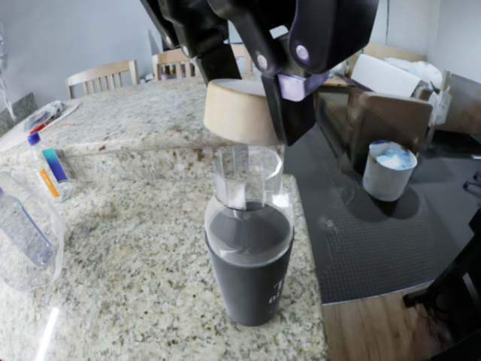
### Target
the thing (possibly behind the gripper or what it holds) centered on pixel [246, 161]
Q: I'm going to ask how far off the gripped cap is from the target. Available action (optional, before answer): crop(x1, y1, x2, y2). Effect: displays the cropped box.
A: crop(170, 60, 330, 220)
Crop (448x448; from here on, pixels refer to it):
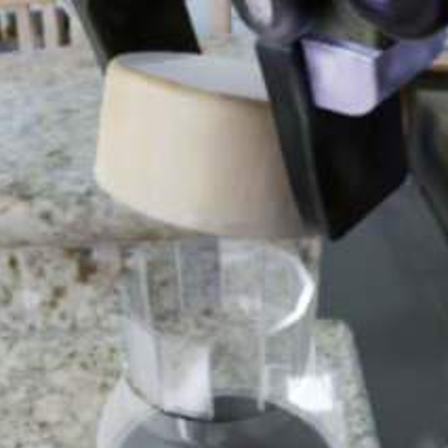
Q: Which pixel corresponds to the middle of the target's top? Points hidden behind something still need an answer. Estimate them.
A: [214, 284]
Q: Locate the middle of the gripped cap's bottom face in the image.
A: [220, 189]
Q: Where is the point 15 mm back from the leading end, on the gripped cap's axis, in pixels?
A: [234, 116]
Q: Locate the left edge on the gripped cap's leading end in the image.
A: [96, 171]
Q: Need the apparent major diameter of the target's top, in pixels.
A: 195
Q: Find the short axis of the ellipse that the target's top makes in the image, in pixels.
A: 111
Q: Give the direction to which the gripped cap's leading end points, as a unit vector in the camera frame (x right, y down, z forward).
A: [-0.16, 0.84, 0.52]
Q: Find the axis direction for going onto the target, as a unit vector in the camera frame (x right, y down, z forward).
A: [0.05, 0.78, 0.63]
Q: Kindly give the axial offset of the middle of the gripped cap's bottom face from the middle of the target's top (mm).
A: 24
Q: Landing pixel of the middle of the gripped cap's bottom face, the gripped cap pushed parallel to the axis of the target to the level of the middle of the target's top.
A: [224, 288]
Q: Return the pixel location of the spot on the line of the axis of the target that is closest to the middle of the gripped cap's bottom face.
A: [209, 186]
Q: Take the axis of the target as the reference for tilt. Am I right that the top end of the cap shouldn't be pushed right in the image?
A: Yes
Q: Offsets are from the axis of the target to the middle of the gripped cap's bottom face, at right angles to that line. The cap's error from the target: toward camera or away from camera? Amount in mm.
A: Toward camera, 2 mm.
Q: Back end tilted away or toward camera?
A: away
